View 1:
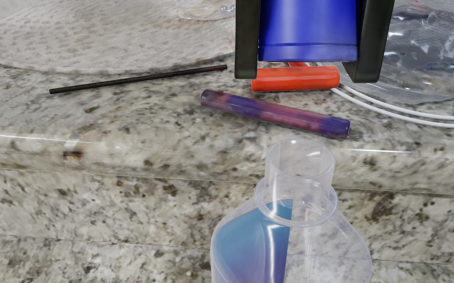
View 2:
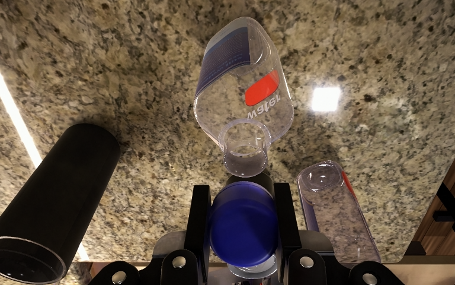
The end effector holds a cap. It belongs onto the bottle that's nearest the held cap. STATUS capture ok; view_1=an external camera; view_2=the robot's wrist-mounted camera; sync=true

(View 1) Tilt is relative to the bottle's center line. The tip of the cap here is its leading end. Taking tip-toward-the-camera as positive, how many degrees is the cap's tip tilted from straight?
25 degrees
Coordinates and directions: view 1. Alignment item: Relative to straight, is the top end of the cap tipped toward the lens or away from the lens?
The top end is tipped 25° away from the lens.
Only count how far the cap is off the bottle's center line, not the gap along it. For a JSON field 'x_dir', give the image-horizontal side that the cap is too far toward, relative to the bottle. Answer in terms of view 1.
left
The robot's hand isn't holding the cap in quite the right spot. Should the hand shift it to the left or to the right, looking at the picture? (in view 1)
It should shift it to the right.
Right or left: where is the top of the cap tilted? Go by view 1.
left
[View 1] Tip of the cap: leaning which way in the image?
Right
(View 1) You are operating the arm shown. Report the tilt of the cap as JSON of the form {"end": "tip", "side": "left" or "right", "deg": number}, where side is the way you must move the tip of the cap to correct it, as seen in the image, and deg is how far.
{"end": "tip", "side": "left", "deg": 5}
